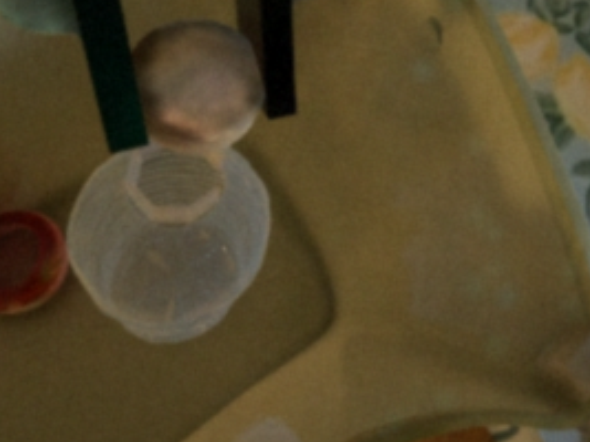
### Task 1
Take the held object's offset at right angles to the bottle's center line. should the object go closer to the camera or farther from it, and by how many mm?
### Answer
closer to the camera, 12.0 mm
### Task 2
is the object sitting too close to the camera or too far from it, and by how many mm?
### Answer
too far from the camera, 12.0 mm
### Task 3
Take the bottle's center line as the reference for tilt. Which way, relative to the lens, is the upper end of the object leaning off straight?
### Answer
Toward the lens
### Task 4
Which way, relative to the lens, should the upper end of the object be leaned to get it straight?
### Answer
Away from the lens
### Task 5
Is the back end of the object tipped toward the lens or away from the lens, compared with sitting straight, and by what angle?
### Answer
Toward the lens, 6°
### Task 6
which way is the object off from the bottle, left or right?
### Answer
right
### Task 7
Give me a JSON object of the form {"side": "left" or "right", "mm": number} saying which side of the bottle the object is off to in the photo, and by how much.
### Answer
{"side": "right", "mm": 4.0}
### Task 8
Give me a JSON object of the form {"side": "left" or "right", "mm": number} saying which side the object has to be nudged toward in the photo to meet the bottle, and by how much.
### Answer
{"side": "left", "mm": 4.0}
